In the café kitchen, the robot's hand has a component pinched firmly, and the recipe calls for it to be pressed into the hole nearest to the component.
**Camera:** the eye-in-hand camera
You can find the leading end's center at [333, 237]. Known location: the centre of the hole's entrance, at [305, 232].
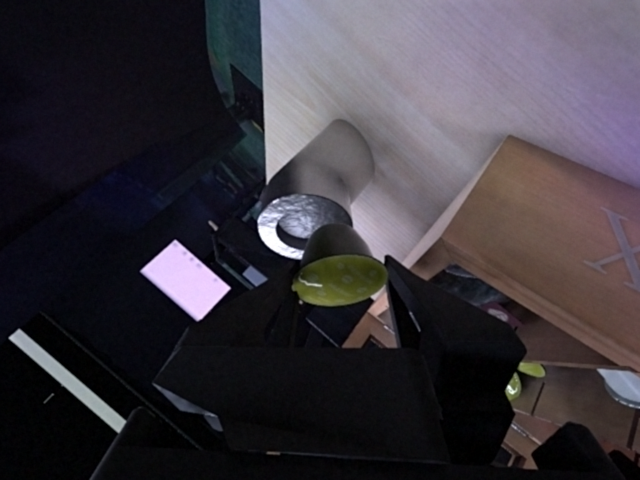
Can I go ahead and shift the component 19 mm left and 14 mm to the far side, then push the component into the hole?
No. Swing the component's back end 4 degrees left, pivoting on its leading end. Then make that move, and guide it straight in.
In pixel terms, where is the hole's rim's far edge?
[307, 250]
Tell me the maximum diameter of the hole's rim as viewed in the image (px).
61 px
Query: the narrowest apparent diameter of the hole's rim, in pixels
41 px
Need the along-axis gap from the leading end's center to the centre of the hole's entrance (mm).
18 mm
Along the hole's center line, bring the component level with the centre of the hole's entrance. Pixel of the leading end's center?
[331, 218]
